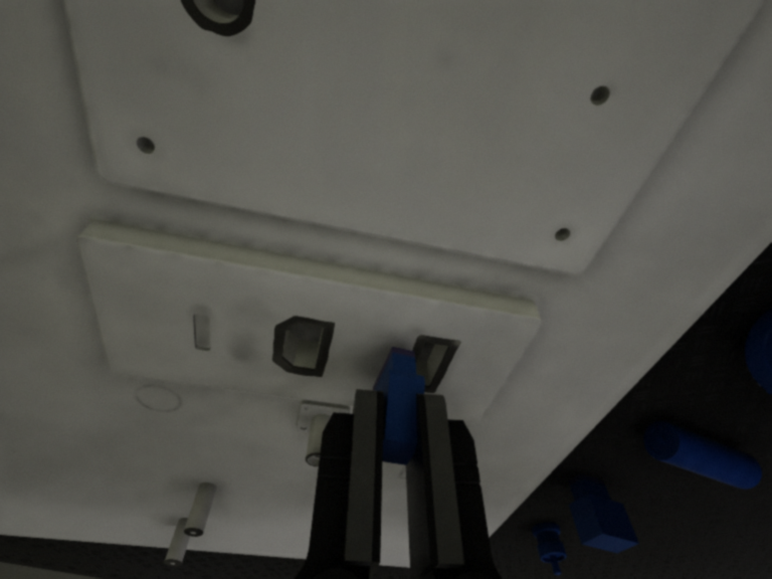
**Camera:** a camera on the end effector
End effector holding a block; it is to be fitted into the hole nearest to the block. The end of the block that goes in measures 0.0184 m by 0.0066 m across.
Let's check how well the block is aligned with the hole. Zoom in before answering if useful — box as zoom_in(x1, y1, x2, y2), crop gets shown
zoom_in(290, 280, 480, 470)
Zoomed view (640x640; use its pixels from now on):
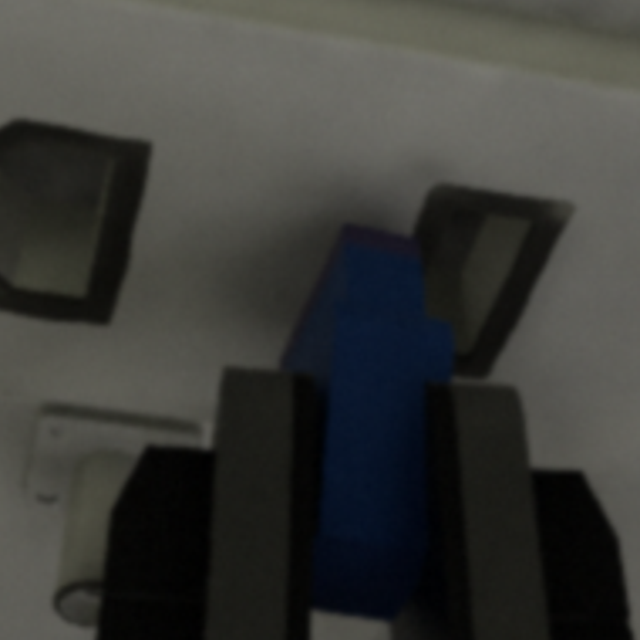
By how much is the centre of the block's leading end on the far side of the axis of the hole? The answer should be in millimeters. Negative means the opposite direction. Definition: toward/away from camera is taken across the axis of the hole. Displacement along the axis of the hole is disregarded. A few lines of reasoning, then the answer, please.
Leading end at (346, 301), hole at (462, 288)
Gap along the axis ≈ 3.0 mm
Pushed straight in, it lands at (346, 274)
Its miss has a component of 20.8 px closer to the camera
Scale that way ≈ 7.56 px/mm
Offset = 20.8 / 7.56 = 2.8 mm
Final answer: -2.8
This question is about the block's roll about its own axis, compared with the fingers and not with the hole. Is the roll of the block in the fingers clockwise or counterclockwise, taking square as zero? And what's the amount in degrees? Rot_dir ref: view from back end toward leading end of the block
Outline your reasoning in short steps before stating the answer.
Across its leading end, its midline runs from (310, 293) to (382, 308)
Square in the fingers, that would run from (308, 298) to (384, 304)
So it's rolled about 11° clockwise
Final answer: 11° clockwise
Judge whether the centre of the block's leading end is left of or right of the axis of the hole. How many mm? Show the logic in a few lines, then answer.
Leading end at (346, 301), hole at (462, 288)
Gap along the axis ≈ 3.0 mm
Pushed straight in, it lands at (346, 274)
Its miss has a component of 115.3 px left
Scale that way ≈ 11.42 px/mm
Offset = 115.3 / 11.42 = 10.1 mm
Final answer: 10.1 mm left
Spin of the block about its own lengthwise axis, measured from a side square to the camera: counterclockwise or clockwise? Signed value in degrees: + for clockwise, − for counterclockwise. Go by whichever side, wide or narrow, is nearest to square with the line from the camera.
20
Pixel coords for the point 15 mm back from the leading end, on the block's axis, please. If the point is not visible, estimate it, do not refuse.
(351, 451)
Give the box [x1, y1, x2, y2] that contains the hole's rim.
[398, 211, 531, 358]
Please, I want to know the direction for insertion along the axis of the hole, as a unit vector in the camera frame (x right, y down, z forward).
[-0.01, -0.64, 0.77]
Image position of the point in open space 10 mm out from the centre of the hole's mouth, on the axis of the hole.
(472, 382)
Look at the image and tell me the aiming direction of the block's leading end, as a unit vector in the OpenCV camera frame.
[-0.01, -0.63, 0.78]
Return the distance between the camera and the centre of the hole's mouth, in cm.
13.1 cm
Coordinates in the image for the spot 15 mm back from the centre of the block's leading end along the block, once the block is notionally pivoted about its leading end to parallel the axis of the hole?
(350, 452)
